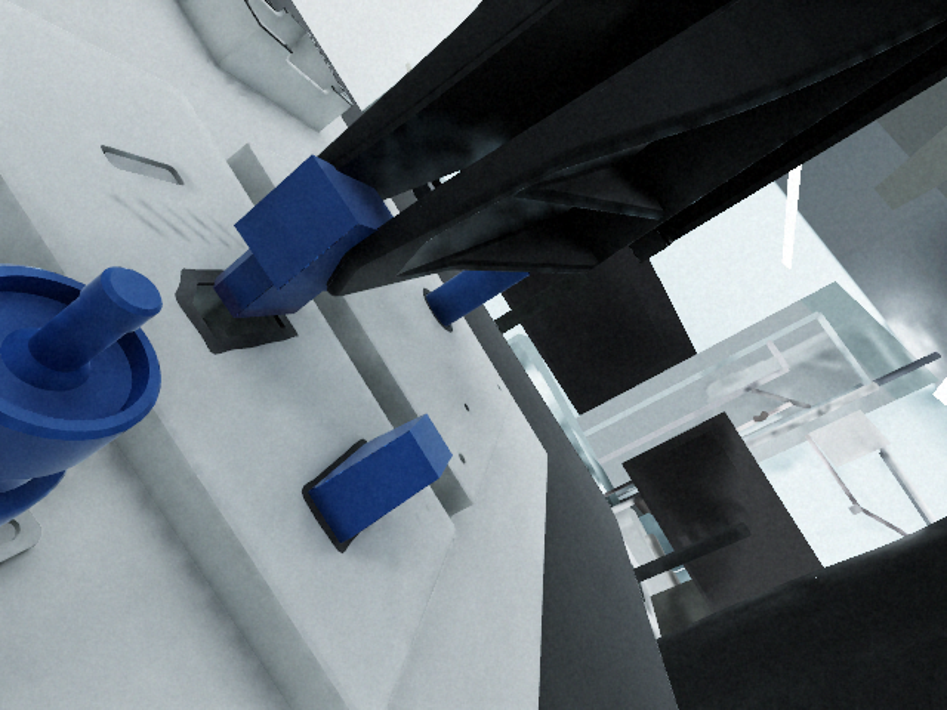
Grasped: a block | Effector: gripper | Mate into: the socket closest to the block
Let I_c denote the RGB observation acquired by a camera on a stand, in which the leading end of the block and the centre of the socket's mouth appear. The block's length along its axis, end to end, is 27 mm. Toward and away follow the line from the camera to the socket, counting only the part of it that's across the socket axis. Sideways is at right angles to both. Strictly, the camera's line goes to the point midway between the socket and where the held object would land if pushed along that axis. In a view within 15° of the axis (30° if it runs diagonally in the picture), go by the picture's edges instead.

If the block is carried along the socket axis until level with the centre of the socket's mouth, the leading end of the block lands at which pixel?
(247, 302)

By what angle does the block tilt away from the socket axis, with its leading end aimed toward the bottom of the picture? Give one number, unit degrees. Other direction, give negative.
3

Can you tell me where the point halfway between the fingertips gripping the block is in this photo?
(316, 242)

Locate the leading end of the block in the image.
(254, 297)

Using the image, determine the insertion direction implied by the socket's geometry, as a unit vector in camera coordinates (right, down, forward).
[-0.84, 0.50, 0.23]

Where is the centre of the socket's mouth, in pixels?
(238, 307)

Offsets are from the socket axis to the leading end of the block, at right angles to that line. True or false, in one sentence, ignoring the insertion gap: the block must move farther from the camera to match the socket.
False, it must not move farther from the camera.

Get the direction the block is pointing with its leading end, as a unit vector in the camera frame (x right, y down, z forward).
[-0.80, 0.54, 0.24]

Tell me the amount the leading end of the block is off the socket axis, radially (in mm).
3 mm
